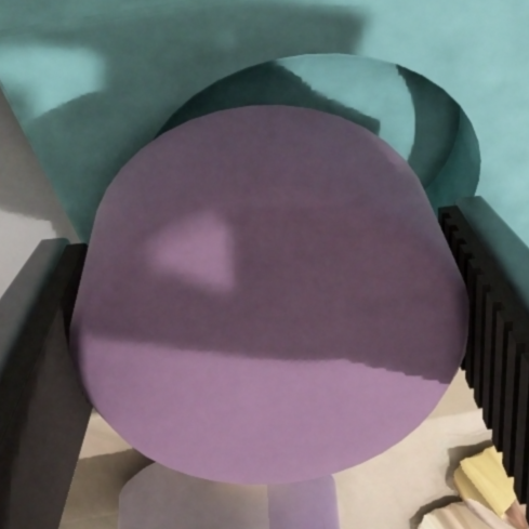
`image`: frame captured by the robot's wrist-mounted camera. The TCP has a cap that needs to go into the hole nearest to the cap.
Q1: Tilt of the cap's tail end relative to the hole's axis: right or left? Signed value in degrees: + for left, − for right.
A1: -1

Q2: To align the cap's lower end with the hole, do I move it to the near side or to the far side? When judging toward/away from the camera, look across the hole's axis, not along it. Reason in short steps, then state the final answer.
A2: Leading end at [264, 251], hole at [311, 195]
Gap along the axis ≈ 6.8 mm
Pushed straight in, it lands at [262, 221]
Its miss has a component of 19.6 px to the far side
Scale that way ≈ 4.0 px/mm
Offset = 19.6 / 4.0 = 4.9 mm
=> near side

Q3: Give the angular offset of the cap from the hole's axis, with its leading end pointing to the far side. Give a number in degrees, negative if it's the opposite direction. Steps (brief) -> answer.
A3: If it were straight, the cap would be seen about 50° from end-on
It's seen about 38° from end-on
Its tail end leans 50 - 38 = 12° to the near side, so its leading end points to the far side
=> 12

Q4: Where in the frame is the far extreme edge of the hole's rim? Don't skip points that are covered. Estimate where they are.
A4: [319, 295]

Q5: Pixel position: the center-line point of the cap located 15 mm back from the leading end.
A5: [270, 313]

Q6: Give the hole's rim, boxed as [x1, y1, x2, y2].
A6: [140, 53, 481, 297]

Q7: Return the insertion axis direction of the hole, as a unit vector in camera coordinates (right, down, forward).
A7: [-0.08, -0.72, 0.69]

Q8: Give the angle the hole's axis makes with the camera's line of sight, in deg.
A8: 46°

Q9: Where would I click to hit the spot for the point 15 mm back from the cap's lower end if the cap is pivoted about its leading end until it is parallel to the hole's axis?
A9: [271, 326]
